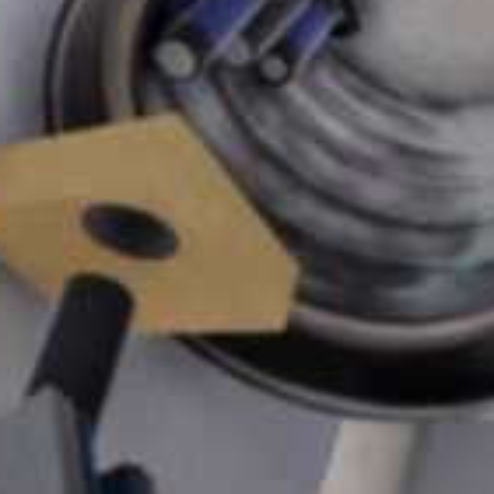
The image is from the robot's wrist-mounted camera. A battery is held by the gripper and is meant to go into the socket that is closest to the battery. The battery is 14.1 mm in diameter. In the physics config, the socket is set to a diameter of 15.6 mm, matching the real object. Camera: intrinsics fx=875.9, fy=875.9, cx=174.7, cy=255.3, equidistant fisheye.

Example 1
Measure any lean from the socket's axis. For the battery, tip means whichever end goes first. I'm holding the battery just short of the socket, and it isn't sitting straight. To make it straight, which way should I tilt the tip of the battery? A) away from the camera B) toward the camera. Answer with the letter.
B
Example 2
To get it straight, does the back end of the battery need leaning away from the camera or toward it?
Away from the camera
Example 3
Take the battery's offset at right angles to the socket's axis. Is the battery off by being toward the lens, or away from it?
Away from the lens, 7.6 mm.
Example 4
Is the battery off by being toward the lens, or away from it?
Away from the lens, 7.6 mm.
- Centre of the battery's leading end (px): (101, 289)
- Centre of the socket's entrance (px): (129, 233)
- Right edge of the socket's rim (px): (170, 247)
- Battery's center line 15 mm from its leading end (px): (78, 356)
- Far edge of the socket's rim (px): (123, 251)
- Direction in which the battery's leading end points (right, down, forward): [0.23, -0.77, 0.59]
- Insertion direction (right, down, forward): [0.26, -0.84, 0.47]
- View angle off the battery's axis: 57 degrees
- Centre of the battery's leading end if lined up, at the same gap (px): (115, 275)
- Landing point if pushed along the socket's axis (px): (115, 248)
